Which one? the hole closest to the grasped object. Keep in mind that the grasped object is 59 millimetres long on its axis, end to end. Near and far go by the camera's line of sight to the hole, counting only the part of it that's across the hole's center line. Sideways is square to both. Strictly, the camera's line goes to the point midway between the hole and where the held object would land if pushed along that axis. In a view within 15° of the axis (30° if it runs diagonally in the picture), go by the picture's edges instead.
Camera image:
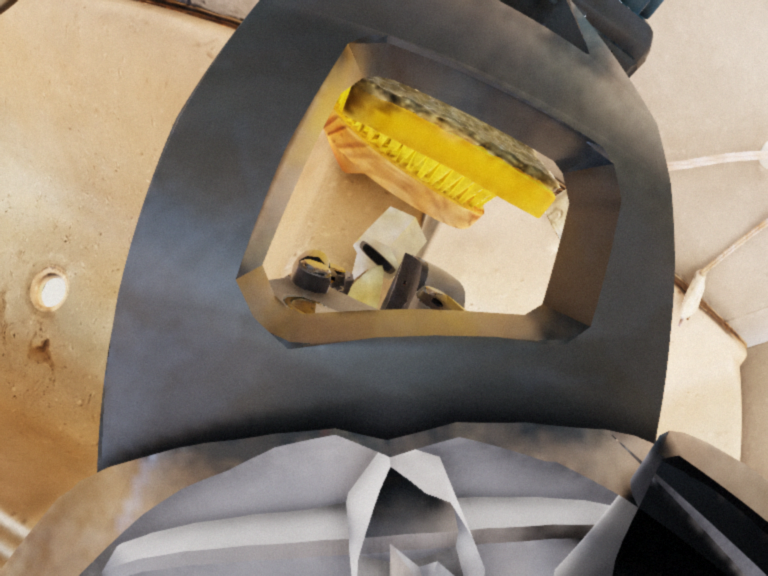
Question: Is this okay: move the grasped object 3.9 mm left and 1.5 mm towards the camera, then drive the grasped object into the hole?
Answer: Not yet. Swing the grasped object's back end 11 degrees left and 10 degrees towards the camera, pivoting on its leading end. Then make that move, and guide it straight in.
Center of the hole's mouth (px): (376, 258)
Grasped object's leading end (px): (381, 265)
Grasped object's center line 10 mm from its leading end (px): (371, 282)
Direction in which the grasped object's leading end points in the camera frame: [0.46, -0.83, 0.32]
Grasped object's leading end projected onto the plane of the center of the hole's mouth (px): (381, 264)
